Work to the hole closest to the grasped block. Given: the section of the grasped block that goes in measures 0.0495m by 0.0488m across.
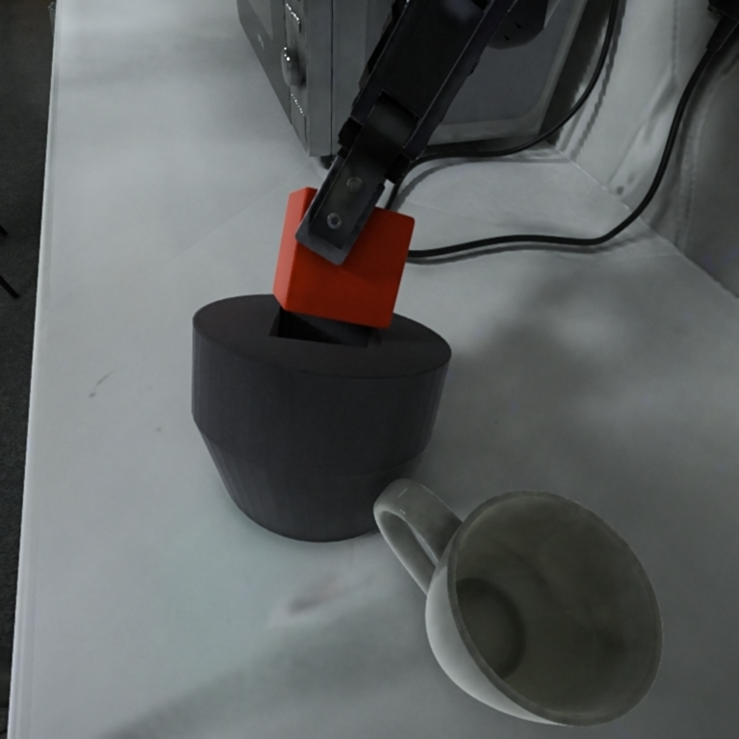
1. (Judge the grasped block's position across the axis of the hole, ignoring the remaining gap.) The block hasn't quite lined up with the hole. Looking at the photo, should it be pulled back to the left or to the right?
It should be pulled back to the right.
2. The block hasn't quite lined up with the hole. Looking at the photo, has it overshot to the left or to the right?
It has overshot to the left.
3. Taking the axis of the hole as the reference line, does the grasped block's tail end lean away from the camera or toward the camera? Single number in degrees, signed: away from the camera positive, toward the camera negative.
7
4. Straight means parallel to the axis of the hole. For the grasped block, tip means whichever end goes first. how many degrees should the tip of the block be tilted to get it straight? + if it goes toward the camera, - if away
-7°
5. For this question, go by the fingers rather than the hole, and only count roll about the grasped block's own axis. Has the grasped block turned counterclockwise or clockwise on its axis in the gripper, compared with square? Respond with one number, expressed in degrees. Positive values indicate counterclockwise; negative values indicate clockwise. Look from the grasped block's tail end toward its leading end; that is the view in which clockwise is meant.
11
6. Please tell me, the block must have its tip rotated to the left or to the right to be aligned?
To the right.
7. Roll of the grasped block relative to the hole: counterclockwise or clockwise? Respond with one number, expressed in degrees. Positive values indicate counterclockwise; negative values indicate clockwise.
12
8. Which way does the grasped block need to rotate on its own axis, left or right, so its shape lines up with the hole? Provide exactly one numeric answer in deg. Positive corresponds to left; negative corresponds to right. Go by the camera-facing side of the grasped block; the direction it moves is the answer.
12
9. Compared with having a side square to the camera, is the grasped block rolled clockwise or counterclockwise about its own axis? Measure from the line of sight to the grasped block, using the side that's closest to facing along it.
counterclockwise
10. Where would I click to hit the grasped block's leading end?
[326, 310]
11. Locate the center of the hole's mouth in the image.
[327, 326]
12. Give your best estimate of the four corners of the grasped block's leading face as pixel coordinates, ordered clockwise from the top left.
[271, 292], [358, 309], [389, 330], [284, 310]
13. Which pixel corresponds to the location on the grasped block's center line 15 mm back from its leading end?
[333, 279]
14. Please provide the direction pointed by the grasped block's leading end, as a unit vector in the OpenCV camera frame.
[-0.23, 0.94, 0.24]
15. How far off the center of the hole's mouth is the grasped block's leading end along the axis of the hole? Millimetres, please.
7 mm
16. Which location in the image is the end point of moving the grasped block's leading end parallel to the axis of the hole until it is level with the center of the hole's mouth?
[325, 324]
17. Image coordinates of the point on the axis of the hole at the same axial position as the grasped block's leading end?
[329, 311]
